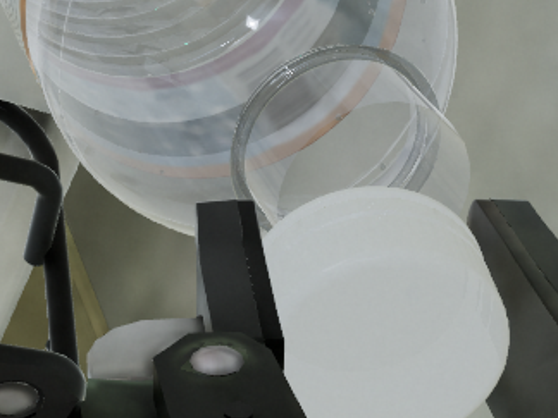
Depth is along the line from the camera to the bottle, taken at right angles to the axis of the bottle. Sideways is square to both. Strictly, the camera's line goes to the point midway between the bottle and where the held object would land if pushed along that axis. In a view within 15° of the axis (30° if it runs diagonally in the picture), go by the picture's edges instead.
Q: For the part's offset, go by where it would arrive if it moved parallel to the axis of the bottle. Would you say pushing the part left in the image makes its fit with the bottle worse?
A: Yes
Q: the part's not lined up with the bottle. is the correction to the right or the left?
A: to the right
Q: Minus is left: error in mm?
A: -8.2 mm
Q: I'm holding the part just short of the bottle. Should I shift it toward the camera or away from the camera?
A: I should shift it toward the camera.
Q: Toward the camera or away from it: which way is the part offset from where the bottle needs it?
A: Away
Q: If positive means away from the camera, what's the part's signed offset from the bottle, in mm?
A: +6.3 mm
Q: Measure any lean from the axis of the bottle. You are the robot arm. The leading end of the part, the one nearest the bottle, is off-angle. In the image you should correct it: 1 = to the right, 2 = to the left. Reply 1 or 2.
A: 2
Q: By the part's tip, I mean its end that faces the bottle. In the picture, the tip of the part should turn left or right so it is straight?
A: left
